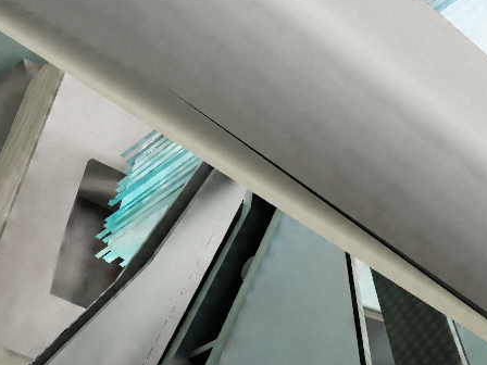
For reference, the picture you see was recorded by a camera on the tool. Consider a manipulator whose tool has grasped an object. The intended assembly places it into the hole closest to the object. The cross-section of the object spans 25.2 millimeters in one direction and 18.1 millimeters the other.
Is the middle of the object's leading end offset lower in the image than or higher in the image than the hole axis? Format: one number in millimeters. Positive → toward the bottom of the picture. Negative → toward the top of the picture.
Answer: -2.4
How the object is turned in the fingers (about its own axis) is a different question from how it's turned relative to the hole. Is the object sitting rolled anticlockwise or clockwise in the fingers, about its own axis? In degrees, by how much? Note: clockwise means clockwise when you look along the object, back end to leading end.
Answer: clockwise, 1°
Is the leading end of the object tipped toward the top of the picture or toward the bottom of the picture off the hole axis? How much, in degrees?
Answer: down, 9°
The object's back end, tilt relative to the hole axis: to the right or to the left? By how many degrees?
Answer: right, 11°
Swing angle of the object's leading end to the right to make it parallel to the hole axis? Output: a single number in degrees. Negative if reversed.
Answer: 11
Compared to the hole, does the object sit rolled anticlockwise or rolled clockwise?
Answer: clockwise
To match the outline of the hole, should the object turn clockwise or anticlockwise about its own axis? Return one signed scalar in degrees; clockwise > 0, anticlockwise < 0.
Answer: -5
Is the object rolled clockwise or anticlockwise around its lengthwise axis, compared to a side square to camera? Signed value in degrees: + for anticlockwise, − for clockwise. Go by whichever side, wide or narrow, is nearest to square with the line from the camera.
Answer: 30
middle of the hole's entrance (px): (116, 243)
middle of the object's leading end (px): (141, 227)
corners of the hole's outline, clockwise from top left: (89, 156), (183, 200), (146, 334), (42, 291)
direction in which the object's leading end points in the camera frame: [-0.64, 0.50, 0.58]
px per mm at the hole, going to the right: 5.0
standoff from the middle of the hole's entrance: 4.3 mm
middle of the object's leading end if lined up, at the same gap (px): (126, 236)
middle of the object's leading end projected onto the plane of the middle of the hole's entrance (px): (132, 233)
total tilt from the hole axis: 14°
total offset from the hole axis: 3.8 mm
